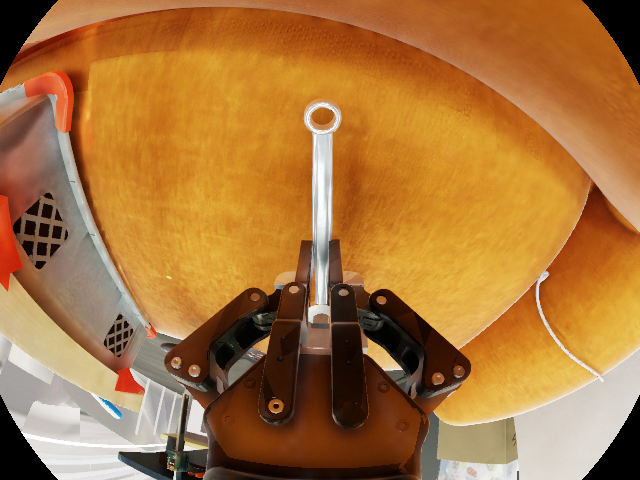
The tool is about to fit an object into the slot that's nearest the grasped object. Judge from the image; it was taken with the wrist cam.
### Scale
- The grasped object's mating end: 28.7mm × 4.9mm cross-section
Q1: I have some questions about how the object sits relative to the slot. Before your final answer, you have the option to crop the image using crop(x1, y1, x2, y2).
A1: crop(260, 200, 450, 390)
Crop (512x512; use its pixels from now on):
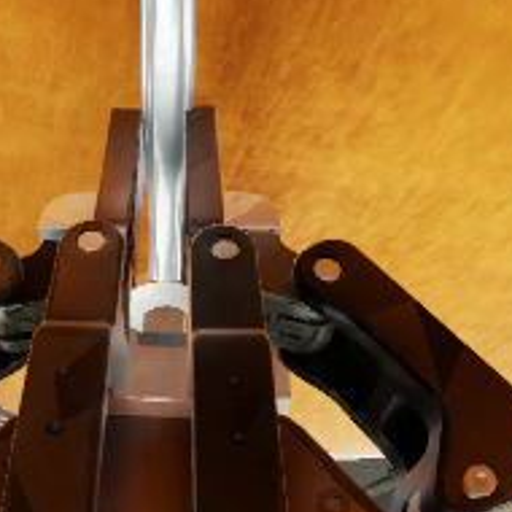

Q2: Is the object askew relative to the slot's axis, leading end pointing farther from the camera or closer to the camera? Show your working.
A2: Leading end at [165, 328]
50 mm back along its center line: [166, 220]
If it were straight, that would be at [161, 244]
The difference has a component of 24.7 px farther from the camera
At about 3.2 px/mm, that's 24.7 / 3.2 = 7.7 mm
Its back end leans asin(7.7 / 50) = 9° that way, so its leading end points closer to the camera
Answer: Closer

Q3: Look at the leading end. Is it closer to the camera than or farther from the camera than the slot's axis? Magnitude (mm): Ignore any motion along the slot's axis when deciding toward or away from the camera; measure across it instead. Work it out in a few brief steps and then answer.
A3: Leading end at [165, 328], slot at [177, 339]
Gap along the axis ≈ 29.2 mm
Pushed straight in, it lands at [167, 363]
Its miss has a component of 23.3 px closer to the camera
Scale that way ≈ 2.51 px/mm
Offset = 23.3 / 2.51 = 9.3 mm
Answer: 9.3 mm closer

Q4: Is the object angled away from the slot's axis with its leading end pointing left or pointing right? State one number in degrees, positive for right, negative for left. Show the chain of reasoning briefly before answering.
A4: Leading end at [165, 328]
50 mm back along its center line: [166, 220]
If it were straight, that would be at [161, 244]
The difference has a component of 5.6 px right
At about 3.88 px/mm, that's 5.6 / 3.88 = 1.4 mm
Its back end leans asin(1.4 / 50) = 2° that way, so its leading end points left
Answer: -2

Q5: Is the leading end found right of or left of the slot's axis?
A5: Left

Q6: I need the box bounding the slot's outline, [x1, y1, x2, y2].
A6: [136, 331, 218, 347]

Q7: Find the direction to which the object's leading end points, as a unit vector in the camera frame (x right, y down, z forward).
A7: [0.00, 0.81, 0.59]

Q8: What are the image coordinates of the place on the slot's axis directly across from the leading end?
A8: [177, 302]
